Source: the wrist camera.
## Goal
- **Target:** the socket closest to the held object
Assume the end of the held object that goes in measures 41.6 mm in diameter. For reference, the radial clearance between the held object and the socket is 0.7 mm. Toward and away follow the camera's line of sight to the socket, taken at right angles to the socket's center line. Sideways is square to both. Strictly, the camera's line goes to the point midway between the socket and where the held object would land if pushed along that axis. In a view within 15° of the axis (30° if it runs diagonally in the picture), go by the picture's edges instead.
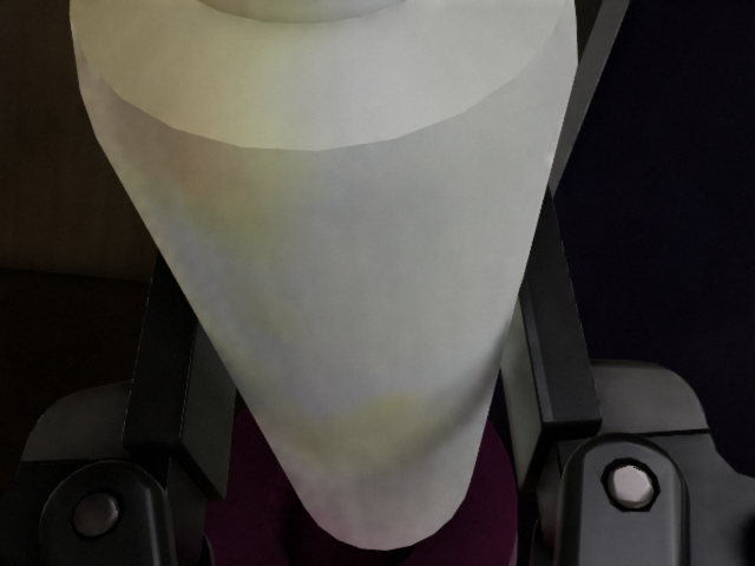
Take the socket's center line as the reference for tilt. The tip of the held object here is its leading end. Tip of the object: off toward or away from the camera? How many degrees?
Away, 10°
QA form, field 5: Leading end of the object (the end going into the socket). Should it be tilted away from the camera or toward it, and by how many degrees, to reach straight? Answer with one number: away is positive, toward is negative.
-10°
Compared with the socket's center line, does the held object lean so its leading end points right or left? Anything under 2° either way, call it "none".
left
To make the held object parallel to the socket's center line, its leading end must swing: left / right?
right
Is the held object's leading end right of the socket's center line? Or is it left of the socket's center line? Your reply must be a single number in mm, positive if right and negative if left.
+11.3
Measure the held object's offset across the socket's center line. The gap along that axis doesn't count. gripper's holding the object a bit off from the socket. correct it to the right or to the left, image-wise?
to the left
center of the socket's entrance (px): (349, 499)
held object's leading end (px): (383, 457)
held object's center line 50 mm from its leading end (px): (374, 374)
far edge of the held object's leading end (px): (352, 379)
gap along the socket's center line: 21.2 mm
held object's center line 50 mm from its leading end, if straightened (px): (344, 337)
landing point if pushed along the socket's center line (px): (394, 493)
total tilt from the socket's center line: 11°
